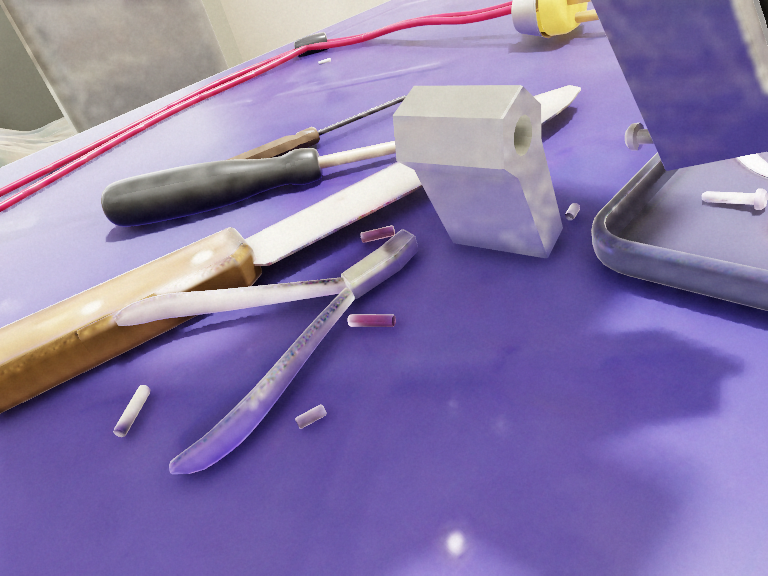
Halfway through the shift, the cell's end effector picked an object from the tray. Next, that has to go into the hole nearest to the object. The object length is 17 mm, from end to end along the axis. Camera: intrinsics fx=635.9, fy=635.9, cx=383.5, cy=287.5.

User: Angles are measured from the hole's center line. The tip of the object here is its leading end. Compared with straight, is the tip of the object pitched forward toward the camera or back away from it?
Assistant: The tip is pitched back away from the camera.
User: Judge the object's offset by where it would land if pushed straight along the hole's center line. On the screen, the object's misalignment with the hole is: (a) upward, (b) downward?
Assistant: (a) upward
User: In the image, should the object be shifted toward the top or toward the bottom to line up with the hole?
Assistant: Toward the bottom
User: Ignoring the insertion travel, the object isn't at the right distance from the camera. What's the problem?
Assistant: It's too close to the camera.
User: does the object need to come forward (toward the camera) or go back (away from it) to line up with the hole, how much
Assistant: back, 7 mm
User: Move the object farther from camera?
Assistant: Yes
